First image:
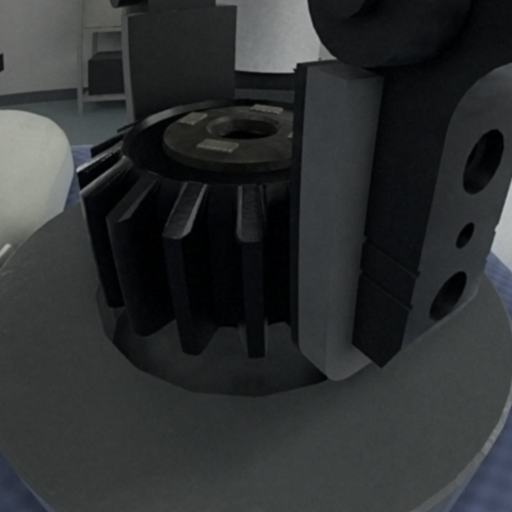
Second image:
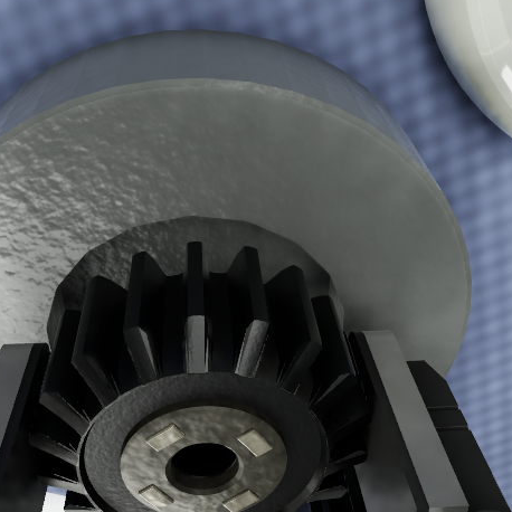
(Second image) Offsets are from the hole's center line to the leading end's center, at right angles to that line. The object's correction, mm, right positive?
-0.6 mm

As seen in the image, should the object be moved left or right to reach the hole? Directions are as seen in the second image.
Left

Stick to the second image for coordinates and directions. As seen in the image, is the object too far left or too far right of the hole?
Too far right

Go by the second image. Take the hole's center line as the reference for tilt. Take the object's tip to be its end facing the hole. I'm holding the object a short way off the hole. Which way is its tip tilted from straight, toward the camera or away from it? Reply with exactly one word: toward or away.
away

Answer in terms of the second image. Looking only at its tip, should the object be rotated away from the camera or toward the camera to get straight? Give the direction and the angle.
Toward the camera, 2°
